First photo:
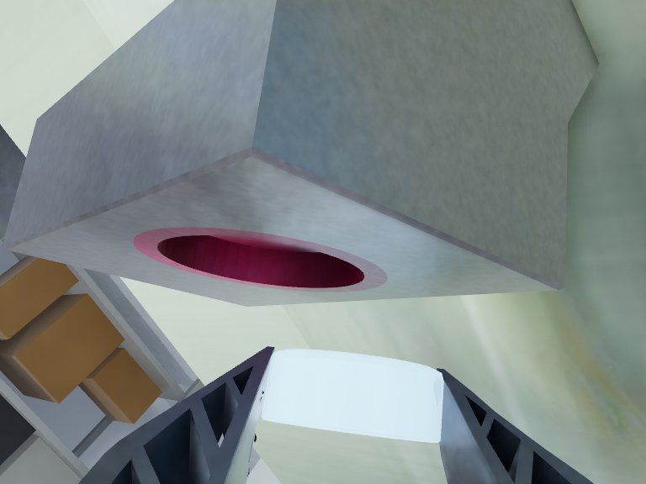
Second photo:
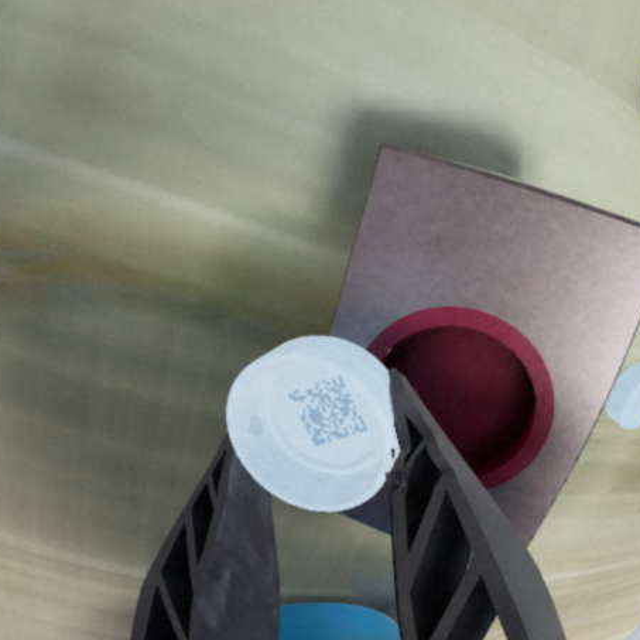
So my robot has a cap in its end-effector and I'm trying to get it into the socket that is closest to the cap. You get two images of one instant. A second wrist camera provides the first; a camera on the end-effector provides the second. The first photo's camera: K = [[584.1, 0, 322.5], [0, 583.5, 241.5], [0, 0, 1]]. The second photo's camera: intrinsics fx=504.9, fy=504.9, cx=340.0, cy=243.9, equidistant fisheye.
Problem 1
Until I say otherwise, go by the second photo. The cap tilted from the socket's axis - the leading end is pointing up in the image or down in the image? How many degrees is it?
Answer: up, 1°
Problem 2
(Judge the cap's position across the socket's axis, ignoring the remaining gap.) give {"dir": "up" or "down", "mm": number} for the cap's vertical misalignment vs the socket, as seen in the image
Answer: {"dir": "up", "mm": 2.1}
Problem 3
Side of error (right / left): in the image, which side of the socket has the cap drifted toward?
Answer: Left
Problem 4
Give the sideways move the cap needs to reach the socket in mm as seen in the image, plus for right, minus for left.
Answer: +22.1 mm
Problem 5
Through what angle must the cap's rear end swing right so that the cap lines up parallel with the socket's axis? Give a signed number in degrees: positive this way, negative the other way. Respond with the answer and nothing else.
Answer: -1
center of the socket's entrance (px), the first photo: (262, 265)
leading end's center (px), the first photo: (356, 361)
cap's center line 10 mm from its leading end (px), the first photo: (350, 416)
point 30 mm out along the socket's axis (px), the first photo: (234, 444)
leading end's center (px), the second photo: (329, 410)
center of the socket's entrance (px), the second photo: (450, 407)
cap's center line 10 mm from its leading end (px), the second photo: (309, 432)
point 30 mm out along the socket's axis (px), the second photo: (419, 479)
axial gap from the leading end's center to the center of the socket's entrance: 13.6 mm
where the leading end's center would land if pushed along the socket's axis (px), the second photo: (352, 386)
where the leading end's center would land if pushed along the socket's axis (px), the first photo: (364, 290)
